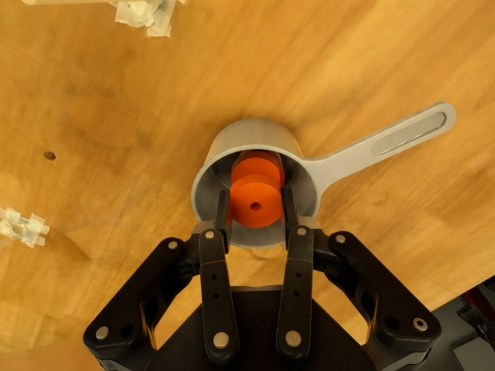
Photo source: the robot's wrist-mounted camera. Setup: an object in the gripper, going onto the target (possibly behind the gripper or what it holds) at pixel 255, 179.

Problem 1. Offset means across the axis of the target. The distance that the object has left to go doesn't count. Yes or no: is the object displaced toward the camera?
Yes
